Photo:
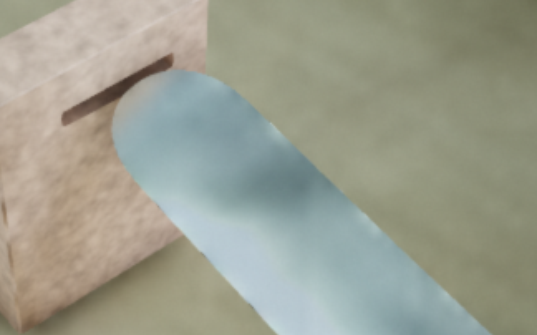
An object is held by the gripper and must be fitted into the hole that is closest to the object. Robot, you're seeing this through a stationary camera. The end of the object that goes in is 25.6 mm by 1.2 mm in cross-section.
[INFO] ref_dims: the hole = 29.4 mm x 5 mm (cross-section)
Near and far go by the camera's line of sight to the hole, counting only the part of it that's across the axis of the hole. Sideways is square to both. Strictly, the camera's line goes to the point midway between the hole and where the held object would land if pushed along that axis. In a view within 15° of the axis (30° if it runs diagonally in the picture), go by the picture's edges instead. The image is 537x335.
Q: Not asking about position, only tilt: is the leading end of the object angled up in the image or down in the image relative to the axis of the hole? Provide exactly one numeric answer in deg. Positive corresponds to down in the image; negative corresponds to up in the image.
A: -1
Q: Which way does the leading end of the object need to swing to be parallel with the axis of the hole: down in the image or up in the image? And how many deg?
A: Down, 1 degree
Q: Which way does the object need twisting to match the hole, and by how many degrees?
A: Clockwise, 14°
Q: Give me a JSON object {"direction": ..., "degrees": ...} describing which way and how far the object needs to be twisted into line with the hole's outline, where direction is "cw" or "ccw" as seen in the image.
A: {"direction": "cw", "degrees": 14}
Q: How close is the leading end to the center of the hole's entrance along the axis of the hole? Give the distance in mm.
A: 3 mm
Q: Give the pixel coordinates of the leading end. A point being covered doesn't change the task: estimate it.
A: (135, 84)
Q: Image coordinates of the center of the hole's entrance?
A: (118, 89)
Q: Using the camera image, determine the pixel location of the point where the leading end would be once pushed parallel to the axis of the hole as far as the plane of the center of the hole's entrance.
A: (127, 76)
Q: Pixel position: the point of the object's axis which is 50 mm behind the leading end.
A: (288, 238)
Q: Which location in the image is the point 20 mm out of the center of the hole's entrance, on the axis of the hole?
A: (177, 146)
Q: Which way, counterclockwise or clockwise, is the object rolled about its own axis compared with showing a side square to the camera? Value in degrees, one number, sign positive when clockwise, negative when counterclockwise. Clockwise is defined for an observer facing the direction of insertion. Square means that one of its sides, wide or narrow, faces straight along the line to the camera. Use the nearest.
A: 15
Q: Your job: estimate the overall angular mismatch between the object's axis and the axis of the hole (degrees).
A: 1 degree
